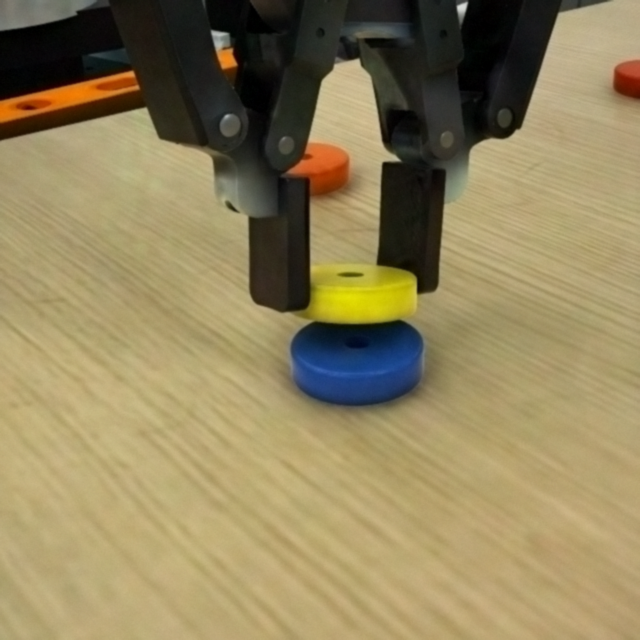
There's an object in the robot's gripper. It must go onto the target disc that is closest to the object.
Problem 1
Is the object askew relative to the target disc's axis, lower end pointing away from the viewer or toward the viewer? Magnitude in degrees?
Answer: toward, 15°
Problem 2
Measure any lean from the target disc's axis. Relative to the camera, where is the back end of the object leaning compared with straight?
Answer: Away from the camera
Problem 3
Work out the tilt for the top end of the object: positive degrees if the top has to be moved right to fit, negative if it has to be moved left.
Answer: -2°
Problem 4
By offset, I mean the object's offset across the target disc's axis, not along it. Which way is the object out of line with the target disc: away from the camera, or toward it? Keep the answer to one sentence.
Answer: It is out of line away from the camera.
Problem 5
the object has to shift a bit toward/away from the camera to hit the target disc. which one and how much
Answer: toward, 5.7 mm
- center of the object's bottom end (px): (350,310)
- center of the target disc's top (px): (356,341)
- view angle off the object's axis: 78°
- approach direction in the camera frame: [0.04, 0.89, 0.46]
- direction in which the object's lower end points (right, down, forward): [-0.01, 0.98, 0.22]
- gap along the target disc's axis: 6.7 mm
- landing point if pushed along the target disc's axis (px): (351,331)
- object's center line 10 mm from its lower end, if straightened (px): (349,278)
